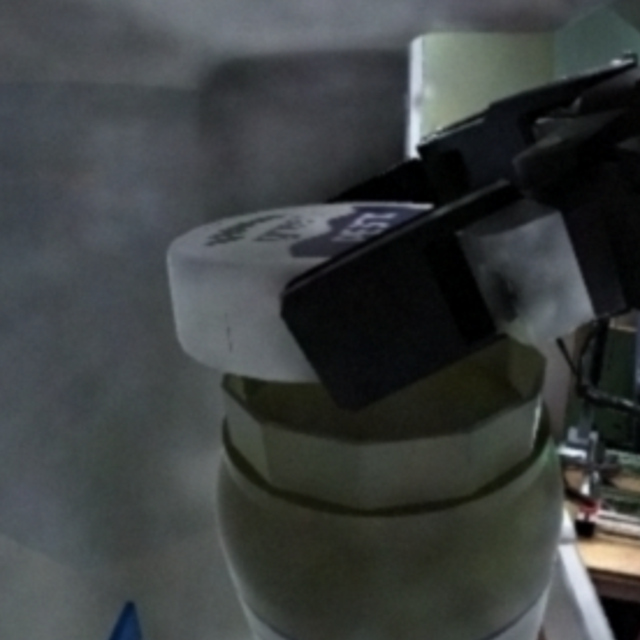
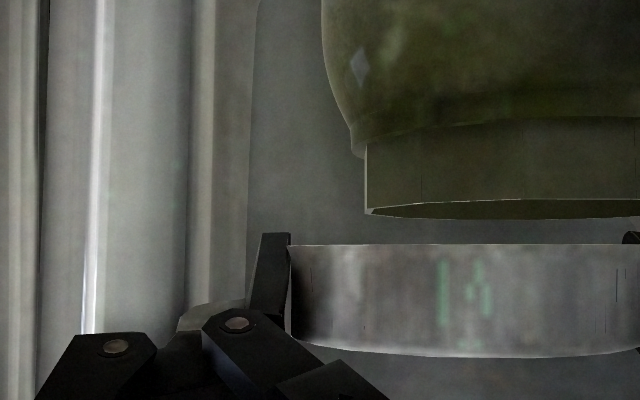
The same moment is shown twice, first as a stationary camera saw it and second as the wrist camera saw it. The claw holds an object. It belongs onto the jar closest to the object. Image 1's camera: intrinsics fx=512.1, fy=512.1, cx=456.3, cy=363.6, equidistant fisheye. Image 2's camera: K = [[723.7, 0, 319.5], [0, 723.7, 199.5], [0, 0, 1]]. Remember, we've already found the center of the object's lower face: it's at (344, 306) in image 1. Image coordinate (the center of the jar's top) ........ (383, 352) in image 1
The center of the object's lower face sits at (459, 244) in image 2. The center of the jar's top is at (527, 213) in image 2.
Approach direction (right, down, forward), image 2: [0.00, -1.00, 0.07]
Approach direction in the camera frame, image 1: [-0.03, 0.91, 0.42]
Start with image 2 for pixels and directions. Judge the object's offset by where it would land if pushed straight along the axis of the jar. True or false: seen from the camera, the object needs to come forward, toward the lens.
True
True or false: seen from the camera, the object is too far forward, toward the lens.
False
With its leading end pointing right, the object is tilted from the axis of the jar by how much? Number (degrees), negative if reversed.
-0.2
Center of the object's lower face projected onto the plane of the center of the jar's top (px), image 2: (459, 214)
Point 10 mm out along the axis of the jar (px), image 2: (528, 261)
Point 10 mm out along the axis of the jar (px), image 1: (381, 307)
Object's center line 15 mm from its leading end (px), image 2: (460, 314)
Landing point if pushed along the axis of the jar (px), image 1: (345, 333)
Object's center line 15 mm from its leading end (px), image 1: (341, 241)
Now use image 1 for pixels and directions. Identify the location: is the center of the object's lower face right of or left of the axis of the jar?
Left
